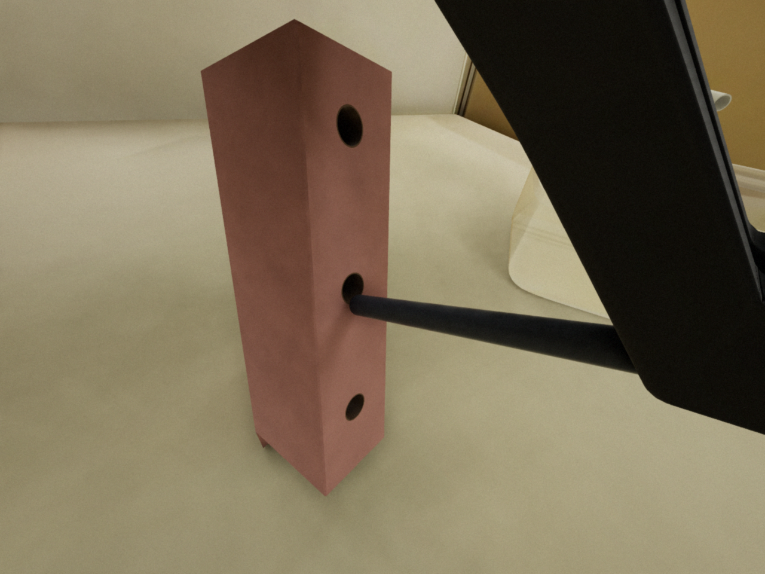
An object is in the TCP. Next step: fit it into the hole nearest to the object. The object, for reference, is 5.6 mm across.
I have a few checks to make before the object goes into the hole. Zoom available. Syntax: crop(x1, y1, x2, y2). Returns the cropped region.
crop(280, 200, 440, 360)
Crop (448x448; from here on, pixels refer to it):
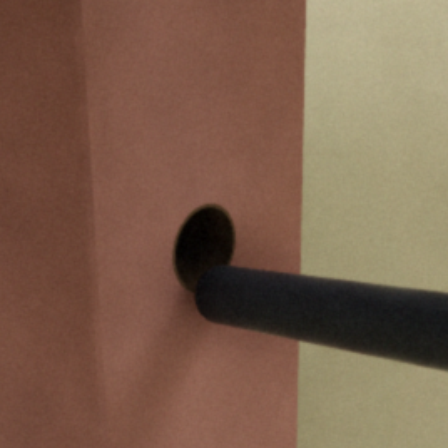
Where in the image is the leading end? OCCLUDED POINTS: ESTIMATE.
[216, 293]
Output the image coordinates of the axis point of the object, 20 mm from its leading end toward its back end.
[375, 319]
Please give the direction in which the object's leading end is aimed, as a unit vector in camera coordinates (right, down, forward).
[-0.67, -0.06, 0.74]
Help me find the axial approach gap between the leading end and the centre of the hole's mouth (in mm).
2 mm
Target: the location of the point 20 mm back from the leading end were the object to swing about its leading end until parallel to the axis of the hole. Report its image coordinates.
[398, 352]
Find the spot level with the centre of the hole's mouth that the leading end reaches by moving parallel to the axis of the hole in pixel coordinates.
[199, 287]
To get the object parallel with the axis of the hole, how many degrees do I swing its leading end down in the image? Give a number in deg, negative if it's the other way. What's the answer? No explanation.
-5.7
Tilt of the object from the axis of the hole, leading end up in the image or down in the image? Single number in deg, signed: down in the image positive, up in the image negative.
5.7
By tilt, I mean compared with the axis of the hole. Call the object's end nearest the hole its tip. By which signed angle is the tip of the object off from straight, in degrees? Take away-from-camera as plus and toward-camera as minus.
+12.6°
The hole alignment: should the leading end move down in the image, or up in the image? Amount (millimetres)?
up, 4 mm
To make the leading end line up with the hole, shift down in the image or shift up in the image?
up
